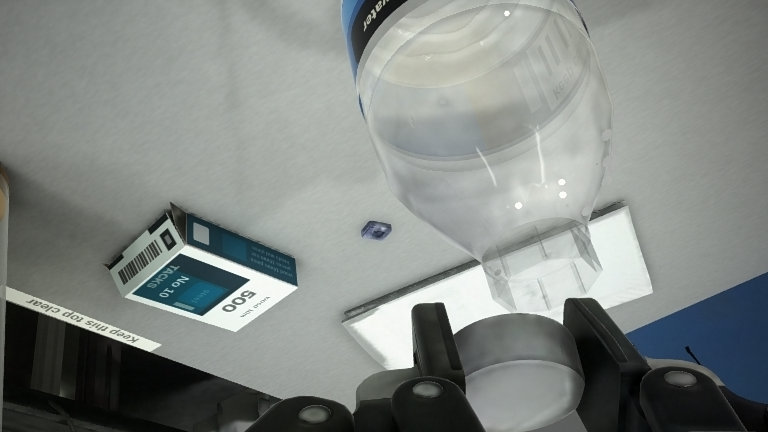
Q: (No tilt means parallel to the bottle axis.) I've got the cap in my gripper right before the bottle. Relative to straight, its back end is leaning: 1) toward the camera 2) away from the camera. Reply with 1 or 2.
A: 1
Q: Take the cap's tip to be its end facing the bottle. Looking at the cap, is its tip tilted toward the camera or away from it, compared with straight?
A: away
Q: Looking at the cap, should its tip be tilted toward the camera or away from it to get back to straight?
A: toward
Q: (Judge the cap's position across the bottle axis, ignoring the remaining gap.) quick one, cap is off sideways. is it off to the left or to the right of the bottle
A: to the left
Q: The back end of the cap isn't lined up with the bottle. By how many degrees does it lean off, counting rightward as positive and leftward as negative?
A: -4.6°
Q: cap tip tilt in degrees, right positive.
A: 4.6
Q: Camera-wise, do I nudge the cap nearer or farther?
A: nearer
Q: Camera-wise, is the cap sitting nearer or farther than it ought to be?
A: farther
